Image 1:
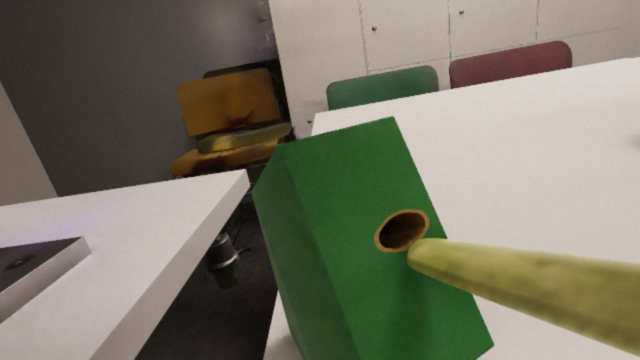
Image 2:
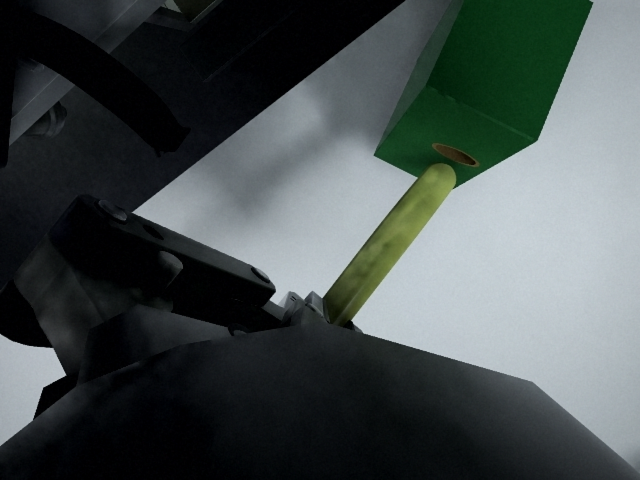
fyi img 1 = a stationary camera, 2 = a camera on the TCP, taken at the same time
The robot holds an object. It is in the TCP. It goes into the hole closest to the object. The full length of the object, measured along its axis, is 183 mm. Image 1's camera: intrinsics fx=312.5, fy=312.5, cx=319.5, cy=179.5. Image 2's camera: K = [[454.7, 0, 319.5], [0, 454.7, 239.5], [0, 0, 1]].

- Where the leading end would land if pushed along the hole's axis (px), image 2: (450, 161)
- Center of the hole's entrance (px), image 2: (455, 155)
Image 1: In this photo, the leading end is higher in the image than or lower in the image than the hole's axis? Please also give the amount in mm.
Lower, 6.4 mm
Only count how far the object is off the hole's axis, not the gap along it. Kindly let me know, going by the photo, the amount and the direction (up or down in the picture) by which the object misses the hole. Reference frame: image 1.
Down, 6.4 mm
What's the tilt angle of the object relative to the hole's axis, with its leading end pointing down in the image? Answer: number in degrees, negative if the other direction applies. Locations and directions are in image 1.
-8
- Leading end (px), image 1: (422, 252)
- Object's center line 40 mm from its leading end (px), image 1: (561, 285)
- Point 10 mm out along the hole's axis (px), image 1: (426, 225)
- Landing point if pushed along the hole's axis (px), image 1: (415, 252)
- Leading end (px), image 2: (447, 168)
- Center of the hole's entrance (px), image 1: (402, 230)
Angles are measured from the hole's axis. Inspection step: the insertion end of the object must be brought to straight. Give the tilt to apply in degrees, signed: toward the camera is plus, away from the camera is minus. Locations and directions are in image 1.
12°
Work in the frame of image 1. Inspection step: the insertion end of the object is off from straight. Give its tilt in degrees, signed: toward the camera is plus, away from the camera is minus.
-12°
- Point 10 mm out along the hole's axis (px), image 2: (445, 178)
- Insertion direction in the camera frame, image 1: [-0.33, 0.27, 0.90]
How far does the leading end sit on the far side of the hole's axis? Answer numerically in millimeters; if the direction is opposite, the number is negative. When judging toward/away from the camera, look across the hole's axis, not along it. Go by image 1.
2.5
